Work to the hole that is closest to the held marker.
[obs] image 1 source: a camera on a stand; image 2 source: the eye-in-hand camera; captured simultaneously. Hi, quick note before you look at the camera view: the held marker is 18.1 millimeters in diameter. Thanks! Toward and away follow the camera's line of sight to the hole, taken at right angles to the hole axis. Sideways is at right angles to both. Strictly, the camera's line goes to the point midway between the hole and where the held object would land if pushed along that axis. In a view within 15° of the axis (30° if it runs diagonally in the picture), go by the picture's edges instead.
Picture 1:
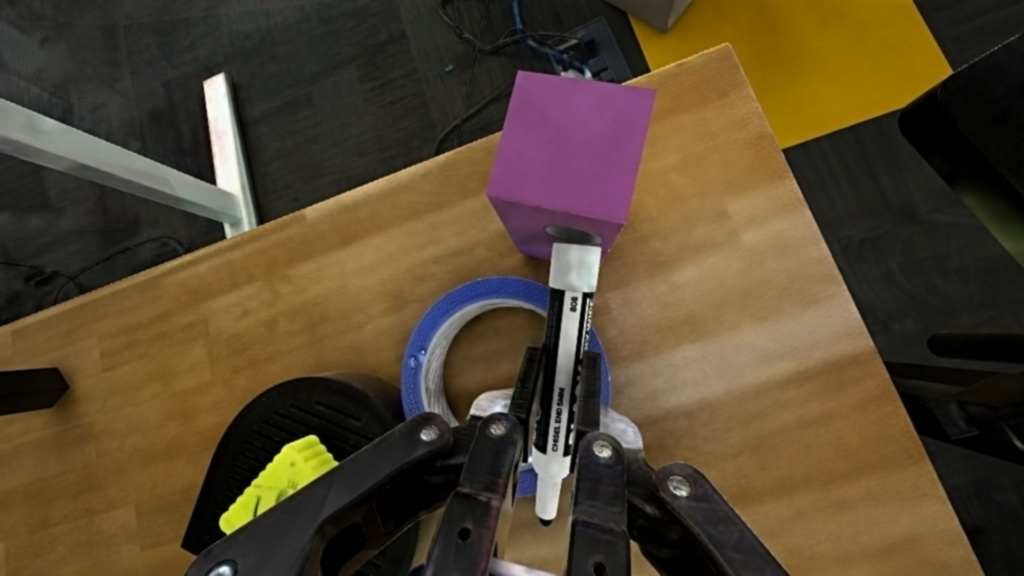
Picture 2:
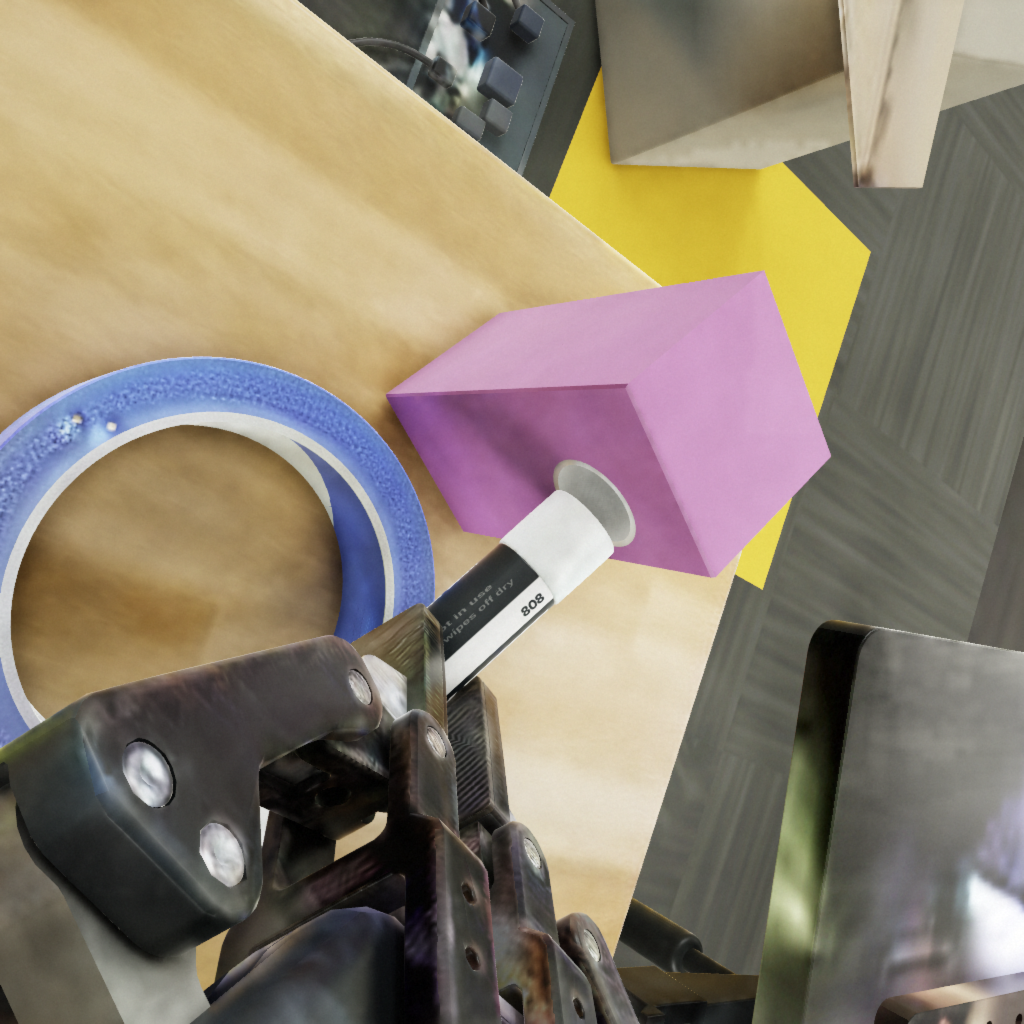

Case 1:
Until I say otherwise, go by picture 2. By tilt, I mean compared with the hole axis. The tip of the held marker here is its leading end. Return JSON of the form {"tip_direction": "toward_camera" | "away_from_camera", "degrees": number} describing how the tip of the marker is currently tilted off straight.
{"tip_direction": "toward_camera", "degrees": 14}

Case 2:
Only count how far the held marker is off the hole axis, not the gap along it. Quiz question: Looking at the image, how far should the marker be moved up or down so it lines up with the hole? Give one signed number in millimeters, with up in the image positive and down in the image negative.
+1.6 mm

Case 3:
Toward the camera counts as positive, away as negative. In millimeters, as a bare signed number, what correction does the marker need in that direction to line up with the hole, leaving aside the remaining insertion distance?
2.9

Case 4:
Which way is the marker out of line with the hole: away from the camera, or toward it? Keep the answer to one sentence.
It is out of line away from the camera.
